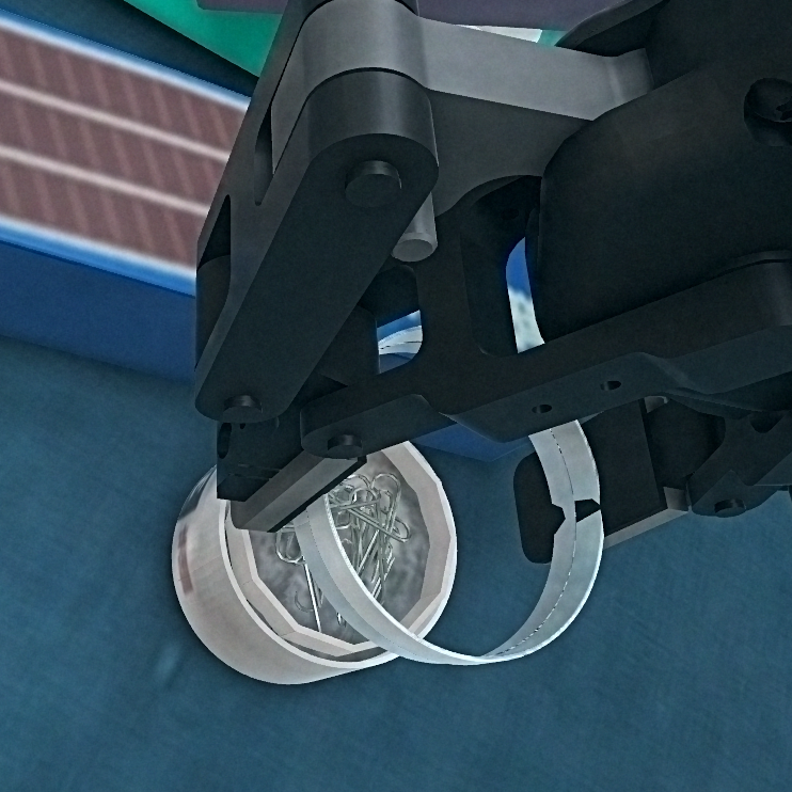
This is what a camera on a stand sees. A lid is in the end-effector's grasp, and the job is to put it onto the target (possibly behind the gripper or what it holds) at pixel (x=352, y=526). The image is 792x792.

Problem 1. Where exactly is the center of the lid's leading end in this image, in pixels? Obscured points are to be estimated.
(429, 500)

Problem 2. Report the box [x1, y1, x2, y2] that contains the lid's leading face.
[289, 353, 553, 663]

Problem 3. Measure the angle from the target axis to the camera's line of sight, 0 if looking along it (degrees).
29 degrees

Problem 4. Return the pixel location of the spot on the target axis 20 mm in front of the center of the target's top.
(397, 504)

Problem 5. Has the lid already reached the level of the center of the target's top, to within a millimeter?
no

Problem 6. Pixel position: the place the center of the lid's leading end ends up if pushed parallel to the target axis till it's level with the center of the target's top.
(348, 539)

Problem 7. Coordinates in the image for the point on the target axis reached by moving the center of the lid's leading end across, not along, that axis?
(433, 486)

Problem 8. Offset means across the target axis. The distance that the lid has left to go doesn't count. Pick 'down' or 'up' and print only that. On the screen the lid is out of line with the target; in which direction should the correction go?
up

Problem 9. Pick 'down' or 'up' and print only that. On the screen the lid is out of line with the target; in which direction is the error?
down

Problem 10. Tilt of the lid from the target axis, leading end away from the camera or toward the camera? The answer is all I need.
toward

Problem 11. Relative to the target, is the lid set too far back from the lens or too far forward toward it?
Too far forward toward the lens, 2.1 mm.

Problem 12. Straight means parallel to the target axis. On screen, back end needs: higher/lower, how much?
Higher, 3°

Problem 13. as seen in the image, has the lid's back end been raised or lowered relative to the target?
it's been lowered.
